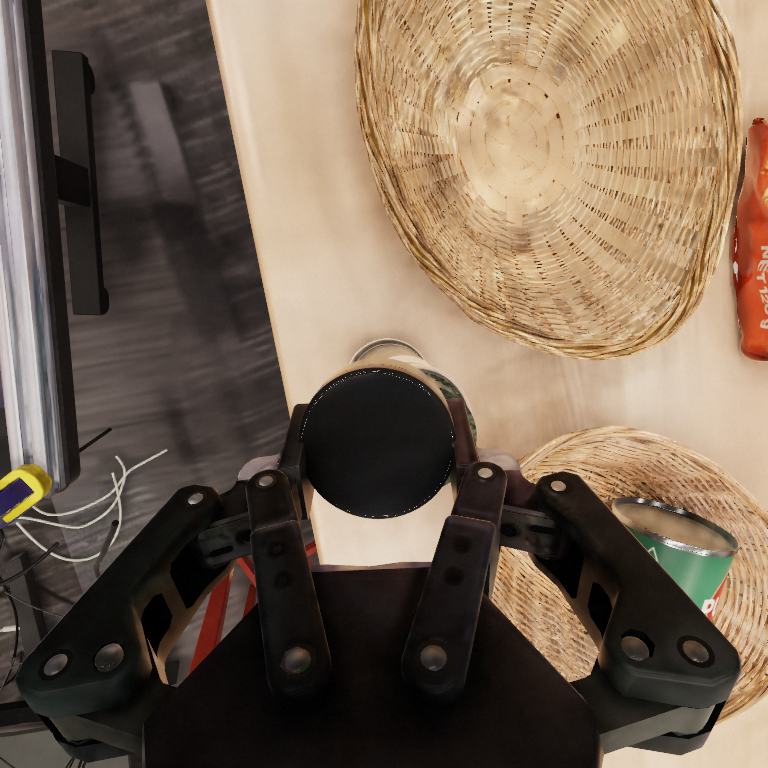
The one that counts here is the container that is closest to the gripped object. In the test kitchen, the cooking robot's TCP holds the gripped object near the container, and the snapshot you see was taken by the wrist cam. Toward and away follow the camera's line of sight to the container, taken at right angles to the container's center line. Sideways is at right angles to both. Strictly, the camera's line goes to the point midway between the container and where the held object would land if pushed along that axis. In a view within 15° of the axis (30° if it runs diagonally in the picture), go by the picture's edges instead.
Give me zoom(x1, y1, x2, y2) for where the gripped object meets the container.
zoom(210, 190, 580, 560)
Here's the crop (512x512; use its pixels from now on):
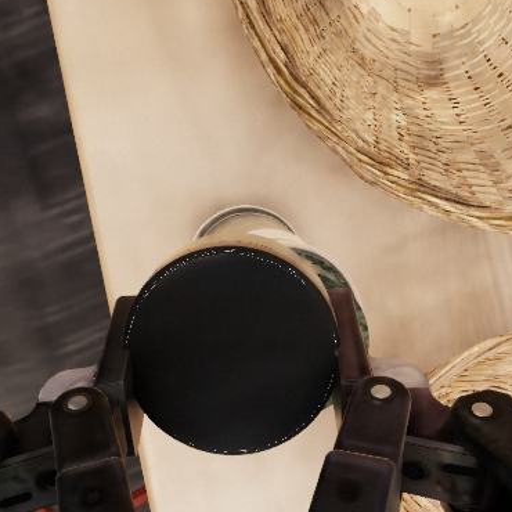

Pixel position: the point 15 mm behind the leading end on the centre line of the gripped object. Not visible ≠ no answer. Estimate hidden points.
(231, 348)

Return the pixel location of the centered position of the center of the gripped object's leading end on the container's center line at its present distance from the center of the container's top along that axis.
(302, 359)

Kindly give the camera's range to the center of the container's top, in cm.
19.6 cm

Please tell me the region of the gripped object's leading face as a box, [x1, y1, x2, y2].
[136, 232, 333, 422]

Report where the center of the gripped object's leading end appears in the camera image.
(234, 330)

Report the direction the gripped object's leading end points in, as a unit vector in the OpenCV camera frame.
[0.05, -0.20, 0.98]

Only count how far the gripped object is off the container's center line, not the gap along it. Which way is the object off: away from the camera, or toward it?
toward

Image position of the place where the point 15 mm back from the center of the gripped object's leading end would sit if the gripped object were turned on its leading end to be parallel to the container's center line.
(241, 348)

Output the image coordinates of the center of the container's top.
(294, 345)

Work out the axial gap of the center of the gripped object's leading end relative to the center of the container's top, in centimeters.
1.15 cm

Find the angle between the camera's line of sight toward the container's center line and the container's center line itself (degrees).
21°

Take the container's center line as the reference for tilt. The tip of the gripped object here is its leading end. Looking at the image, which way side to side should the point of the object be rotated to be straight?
Left

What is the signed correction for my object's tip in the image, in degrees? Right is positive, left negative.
-8°

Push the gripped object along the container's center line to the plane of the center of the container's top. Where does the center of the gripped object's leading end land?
(230, 317)
